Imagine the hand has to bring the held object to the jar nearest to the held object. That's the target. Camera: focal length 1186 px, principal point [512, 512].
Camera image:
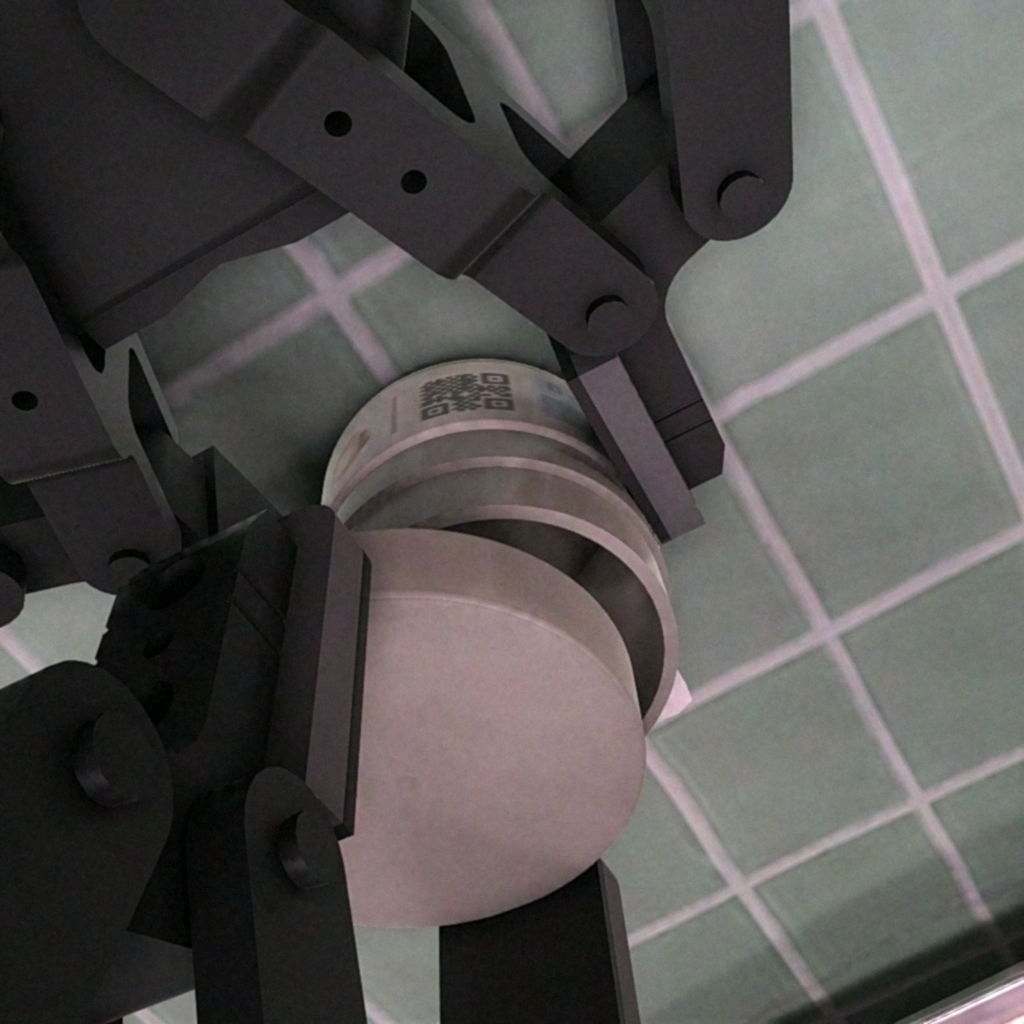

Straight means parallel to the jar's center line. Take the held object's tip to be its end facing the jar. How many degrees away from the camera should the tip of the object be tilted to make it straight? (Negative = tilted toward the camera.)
7.0°
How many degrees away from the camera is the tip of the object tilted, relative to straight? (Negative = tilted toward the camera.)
-7.0°
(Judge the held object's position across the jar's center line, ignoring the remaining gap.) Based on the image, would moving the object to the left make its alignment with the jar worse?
Yes
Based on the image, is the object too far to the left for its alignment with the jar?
Yes
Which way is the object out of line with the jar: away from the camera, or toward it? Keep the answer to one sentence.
It is out of line toward the camera.
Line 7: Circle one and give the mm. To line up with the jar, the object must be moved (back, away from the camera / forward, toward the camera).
Back, away from the camera, 1.0 mm
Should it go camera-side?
No.
